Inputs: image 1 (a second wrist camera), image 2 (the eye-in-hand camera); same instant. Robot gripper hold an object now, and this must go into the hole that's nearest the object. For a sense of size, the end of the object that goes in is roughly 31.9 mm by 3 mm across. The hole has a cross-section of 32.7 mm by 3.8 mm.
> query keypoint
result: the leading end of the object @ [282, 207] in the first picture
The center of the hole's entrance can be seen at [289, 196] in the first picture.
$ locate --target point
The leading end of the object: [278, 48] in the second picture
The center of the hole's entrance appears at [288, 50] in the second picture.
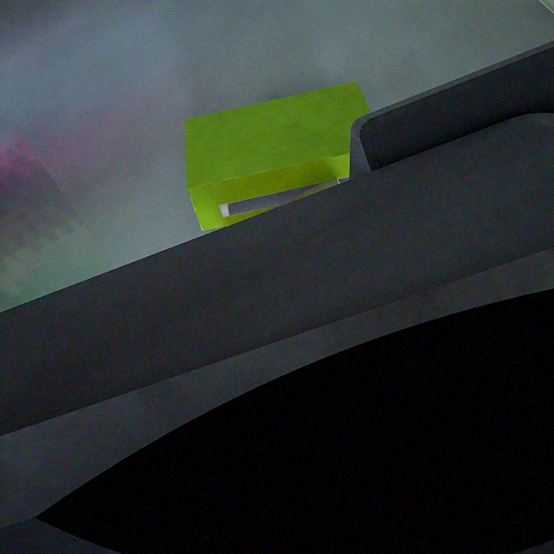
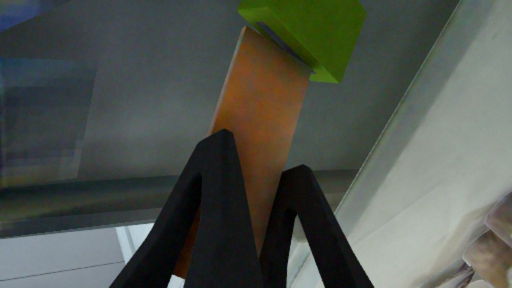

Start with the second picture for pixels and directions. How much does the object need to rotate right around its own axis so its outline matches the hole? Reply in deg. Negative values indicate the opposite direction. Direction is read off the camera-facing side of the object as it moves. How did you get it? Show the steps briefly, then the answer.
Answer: Across its leading end, its midline runs from [244, 26] to [309, 68]
Matched to the hole, that would run from [252, 23] to [301, 70]
So it's rolled about 16° left
Answer: 16

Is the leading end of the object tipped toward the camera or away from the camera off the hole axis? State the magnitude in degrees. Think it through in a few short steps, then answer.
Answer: Leading end at [278, 48]
30 mm back along its center line: [256, 122]
If it were straight, that would be at [248, 121]
The difference has a component of 1.6 px toward the camera
At about 0.55 px/mm, that's 1.6 / 0.55 = 2.9 mm
Its tail end leans asin(2.9 / 30) = 6° that way, so its leading end points away from the camera
Answer: away, 6°

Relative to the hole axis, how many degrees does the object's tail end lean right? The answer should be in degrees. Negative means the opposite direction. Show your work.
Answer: Leading end at [278, 48]
30 mm back along its center line: [256, 122]
If it were straight, that would be at [248, 121]
The difference has a component of 7.6 px right
At about 2.8 px/mm, that's 7.6 / 2.8 = 2.7 mm
Its tail end leans asin(2.7 / 30) = 5° that way, so its leading end points left
Answer: 5

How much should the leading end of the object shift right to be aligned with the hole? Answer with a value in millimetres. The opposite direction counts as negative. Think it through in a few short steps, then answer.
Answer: Leading end at [278, 48], hole at [288, 50]
Gap along the axis ≈ 0.8 mm
Pushed straight in, it lands at [279, 46]
Its miss has a component of 9.4 px left
Scale that way ≈ 2.68 px/mm
Offset = 9.4 / 2.68 = 3.5 mm
Answer: 3.5

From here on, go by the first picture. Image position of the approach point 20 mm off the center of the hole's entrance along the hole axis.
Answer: [301, 248]

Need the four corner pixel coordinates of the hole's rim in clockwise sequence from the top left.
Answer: [225, 204], [351, 176], [352, 188], [229, 215]

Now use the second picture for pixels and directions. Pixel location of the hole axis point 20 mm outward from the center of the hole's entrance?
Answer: [268, 98]

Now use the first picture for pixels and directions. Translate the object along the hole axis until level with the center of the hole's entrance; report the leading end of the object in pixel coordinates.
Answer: [282, 205]
